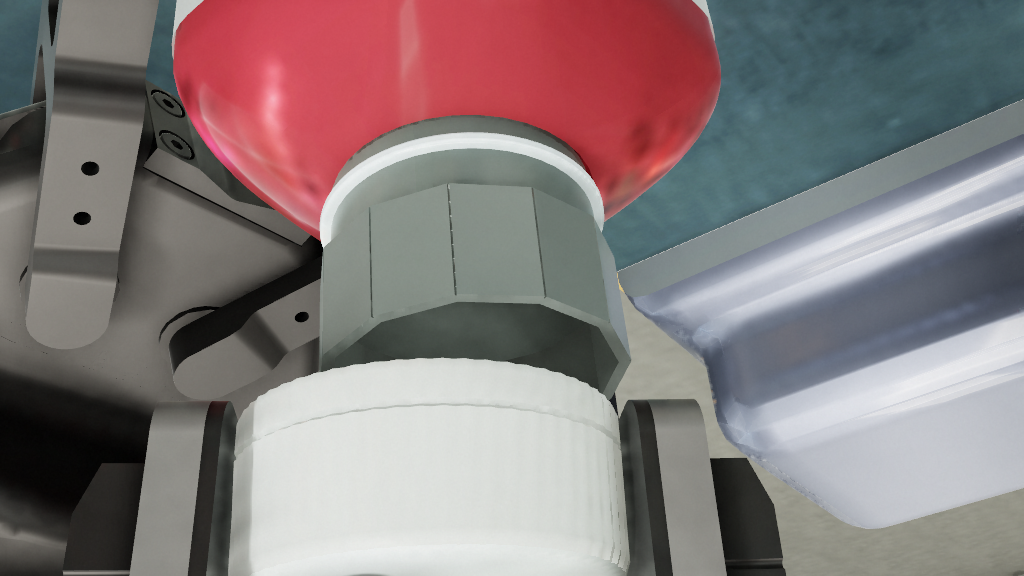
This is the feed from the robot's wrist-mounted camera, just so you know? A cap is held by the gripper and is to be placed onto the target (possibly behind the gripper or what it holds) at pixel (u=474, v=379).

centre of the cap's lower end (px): x=429, y=428
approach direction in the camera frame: [-0.07, -0.84, 0.54]
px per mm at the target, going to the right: 8.9
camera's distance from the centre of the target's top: 12.6 cm
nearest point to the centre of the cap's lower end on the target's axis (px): x=477, y=427
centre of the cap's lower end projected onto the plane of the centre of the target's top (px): x=427, y=379

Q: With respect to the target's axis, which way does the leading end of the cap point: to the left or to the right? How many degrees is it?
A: right, 1°

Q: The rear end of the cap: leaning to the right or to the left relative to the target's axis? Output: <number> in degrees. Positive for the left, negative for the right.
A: 1

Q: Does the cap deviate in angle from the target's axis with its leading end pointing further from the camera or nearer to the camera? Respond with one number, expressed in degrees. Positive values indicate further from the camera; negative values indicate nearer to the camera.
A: -7

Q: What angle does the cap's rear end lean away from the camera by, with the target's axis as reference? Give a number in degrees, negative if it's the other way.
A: 7
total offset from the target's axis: 5.2 mm
